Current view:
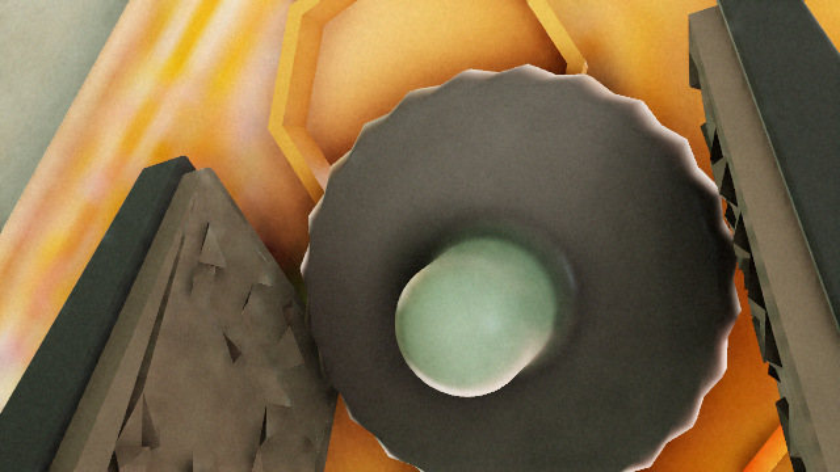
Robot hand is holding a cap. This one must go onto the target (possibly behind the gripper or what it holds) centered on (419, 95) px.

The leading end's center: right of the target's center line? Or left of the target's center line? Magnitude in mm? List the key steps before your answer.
Leading end at [523, 274], target at [419, 95]
Gap along the axis ≈ 3.7 mm
Pushed straight on, it lands at [527, 269]
Its miss has a component of 108.9 px right
Scale that way ≈ 10.71 px/mm
Offset = 108.9 / 10.71 = 10.2 mm
Answer: Right, 10.2 mm
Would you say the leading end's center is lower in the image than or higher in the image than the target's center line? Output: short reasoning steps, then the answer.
Leading end at [523, 274], target at [419, 95]
Gap along the axis ≈ 3.7 mm
Pushed straight on, it lands at [527, 269]
Its miss has a component of 173.7 px down in the image
Scale that way ≈ 10.83 px/mm
Offset = 173.7 / 10.83 = 16.0 mm
Answer: Lower
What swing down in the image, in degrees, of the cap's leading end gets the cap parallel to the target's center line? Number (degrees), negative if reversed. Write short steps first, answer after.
Leading end at [523, 274]
20 mm back along its center line: [469, 321]
If it were straight, that would be at [490, 312]
The difference has a component of 10.4 px down in the image
At about 14.77 px/mm, that's 10.4 / 14.77 = 0.7 mm
Its rear end leans asin(0.7 / 20) = 2° that way, so its leading end points up in the image
Answer: 2
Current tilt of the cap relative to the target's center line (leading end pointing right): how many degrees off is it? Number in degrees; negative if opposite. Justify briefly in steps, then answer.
Leading end at [523, 274]
20 mm back along its center line: [469, 321]
If it were straight, that would be at [490, 312]
The difference has a component of 21.8 px left
At about 14.82 px/mm, that's 21.8 / 14.82 = 1.5 mm
Its rear end leans asin(1.5 / 20) = 4° that way, so its leading end points right
Answer: 4
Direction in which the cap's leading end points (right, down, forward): [0.29, -0.12, 0.95]
